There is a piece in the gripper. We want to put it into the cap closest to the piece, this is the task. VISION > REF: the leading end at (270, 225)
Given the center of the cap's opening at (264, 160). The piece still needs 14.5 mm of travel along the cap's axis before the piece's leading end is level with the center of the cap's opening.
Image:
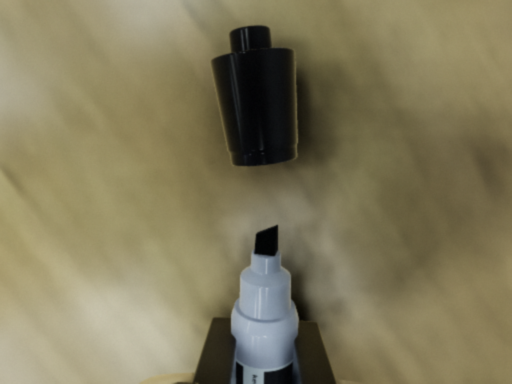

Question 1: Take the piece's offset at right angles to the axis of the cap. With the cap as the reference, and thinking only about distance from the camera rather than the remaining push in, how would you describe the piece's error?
Closer to the camera than the target
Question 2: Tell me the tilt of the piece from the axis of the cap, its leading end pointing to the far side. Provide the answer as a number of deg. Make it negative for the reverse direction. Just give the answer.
-3
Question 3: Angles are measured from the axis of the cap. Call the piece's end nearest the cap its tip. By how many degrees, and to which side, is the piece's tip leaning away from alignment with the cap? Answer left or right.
8 degrees, right
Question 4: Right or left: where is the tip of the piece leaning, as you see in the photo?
right
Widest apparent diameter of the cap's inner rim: 57 px
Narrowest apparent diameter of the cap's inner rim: 7 px
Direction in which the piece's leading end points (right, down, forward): [0.02, -0.97, -0.25]
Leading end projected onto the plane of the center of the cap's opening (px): (263, 162)
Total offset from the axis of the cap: 3 mm
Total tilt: 8°
